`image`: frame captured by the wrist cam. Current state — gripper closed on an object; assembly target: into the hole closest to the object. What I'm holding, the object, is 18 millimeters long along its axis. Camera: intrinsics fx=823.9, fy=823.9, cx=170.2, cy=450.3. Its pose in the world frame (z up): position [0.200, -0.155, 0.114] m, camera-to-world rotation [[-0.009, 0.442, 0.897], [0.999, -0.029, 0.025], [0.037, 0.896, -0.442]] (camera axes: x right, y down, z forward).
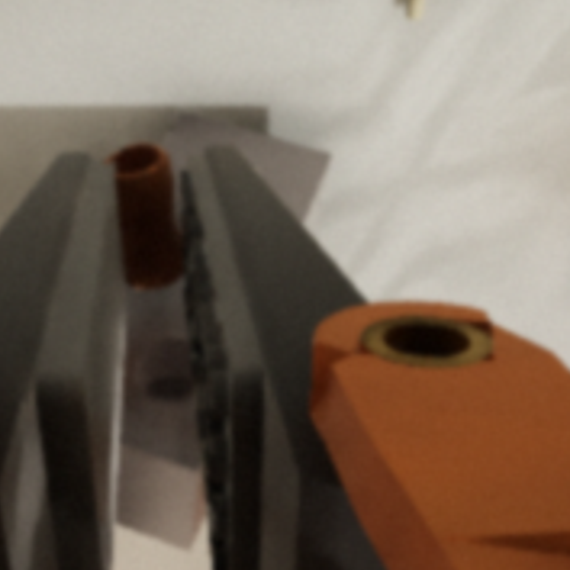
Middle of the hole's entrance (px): (172, 368)
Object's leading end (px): (157, 274)
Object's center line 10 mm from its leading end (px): (145, 212)
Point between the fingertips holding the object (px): (151, 241)
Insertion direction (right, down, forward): [-0.01, 0.44, 0.90]
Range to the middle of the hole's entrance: 11.8 cm
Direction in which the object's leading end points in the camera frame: [0.14, 0.63, 0.76]
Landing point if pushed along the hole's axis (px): (157, 316)
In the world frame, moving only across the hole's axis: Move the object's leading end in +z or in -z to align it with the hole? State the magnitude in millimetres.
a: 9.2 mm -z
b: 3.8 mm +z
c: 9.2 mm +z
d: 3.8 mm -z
c
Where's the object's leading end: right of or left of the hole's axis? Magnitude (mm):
2.2 mm left
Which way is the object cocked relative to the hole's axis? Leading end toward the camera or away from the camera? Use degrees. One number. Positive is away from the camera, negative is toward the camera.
-13
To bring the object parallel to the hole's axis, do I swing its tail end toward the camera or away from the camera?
Toward
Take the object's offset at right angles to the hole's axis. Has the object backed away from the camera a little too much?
Yes
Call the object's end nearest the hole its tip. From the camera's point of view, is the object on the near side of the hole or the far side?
The far side.
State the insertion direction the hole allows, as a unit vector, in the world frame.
[1.00, 0.00, 0.00]
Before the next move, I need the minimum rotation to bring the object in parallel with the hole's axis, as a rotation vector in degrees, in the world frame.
[0, 13, -8]
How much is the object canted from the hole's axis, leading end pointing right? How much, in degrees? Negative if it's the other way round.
8
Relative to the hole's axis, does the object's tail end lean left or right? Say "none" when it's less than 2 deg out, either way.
Left
